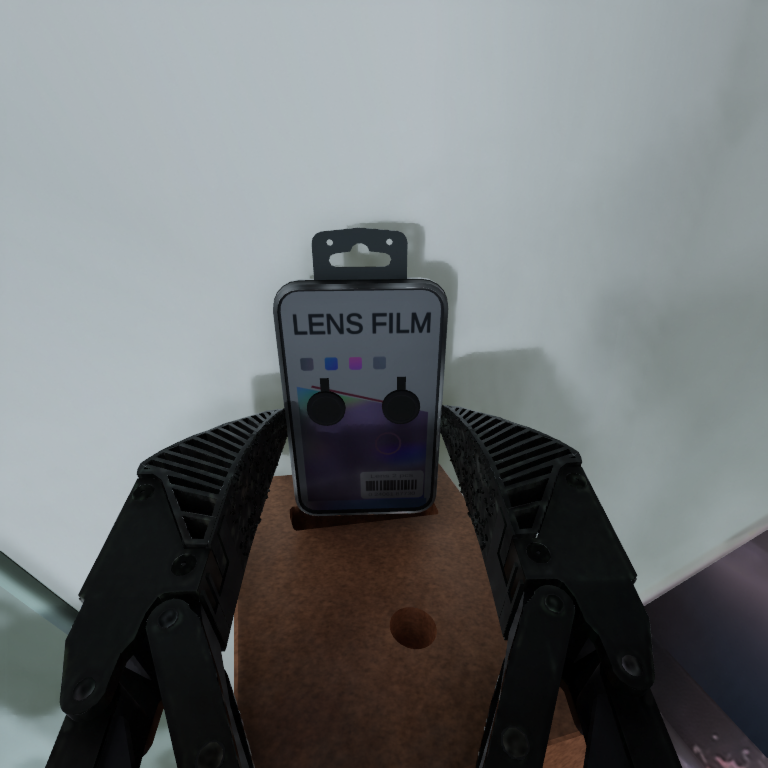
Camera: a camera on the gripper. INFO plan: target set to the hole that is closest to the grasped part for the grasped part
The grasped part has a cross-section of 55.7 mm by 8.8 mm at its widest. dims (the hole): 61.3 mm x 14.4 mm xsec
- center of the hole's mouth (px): x=365, y=510
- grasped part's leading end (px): x=366, y=509
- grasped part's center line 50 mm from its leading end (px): x=363, y=400
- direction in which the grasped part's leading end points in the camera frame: [0.00, 0.89, 0.45]
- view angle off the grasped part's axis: 48 degrees
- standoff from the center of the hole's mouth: 3 mm
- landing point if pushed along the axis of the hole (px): x=365, y=514
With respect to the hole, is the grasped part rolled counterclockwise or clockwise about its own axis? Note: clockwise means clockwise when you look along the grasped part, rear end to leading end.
clockwise
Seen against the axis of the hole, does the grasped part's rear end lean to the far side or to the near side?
near side
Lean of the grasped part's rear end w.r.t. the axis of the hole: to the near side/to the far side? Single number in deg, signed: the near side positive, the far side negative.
5
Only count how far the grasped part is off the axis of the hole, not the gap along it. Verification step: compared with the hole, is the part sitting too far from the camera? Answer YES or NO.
NO
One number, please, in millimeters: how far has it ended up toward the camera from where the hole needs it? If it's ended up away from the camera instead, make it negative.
+3 mm
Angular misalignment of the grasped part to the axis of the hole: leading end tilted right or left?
right
